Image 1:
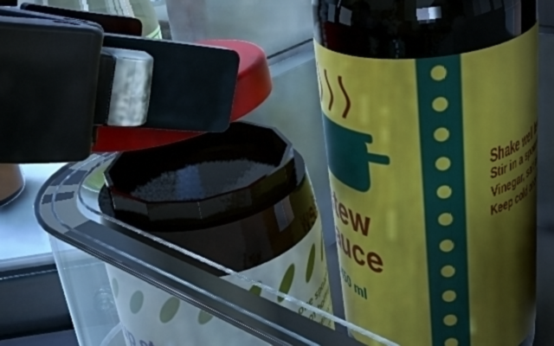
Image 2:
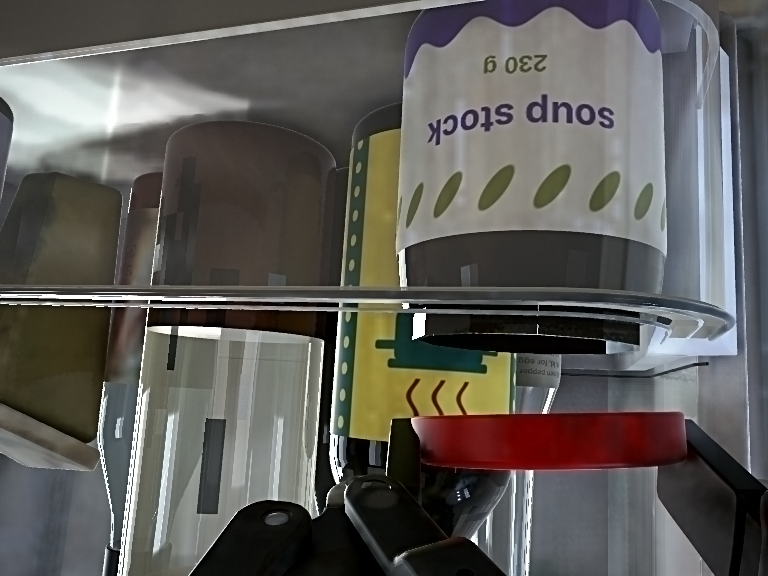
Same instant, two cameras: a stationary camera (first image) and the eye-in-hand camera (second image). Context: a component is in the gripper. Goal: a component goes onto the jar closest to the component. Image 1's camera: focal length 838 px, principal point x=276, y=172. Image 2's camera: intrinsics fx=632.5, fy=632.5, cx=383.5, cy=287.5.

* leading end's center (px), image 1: x=166, y=107
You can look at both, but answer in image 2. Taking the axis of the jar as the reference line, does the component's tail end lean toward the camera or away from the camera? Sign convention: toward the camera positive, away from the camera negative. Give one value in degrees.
1
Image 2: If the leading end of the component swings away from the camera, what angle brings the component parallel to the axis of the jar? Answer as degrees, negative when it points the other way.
-1
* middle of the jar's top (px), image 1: x=197, y=157
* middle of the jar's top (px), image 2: x=523, y=346
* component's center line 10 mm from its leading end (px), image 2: x=543, y=456
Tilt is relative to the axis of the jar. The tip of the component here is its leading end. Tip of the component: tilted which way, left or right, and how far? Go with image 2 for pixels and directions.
5° to the left
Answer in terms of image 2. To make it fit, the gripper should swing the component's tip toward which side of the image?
Right
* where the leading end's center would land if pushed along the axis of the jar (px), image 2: x=542, y=345
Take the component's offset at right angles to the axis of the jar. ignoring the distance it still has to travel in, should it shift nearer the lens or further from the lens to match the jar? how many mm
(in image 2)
further from the lens, 4.6 mm
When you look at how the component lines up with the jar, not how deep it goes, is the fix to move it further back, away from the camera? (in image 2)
Yes
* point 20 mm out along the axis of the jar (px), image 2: x=521, y=425
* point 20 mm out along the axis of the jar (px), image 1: x=186, y=96
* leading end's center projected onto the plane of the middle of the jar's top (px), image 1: x=176, y=159
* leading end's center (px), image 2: x=540, y=414
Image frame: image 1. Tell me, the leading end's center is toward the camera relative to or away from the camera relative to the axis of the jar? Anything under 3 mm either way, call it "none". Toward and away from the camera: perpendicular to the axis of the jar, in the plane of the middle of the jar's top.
none
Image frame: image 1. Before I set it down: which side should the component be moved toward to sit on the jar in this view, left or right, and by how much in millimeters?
Right, 6.3 millimeters
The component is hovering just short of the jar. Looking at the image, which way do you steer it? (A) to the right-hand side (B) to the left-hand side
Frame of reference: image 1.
A
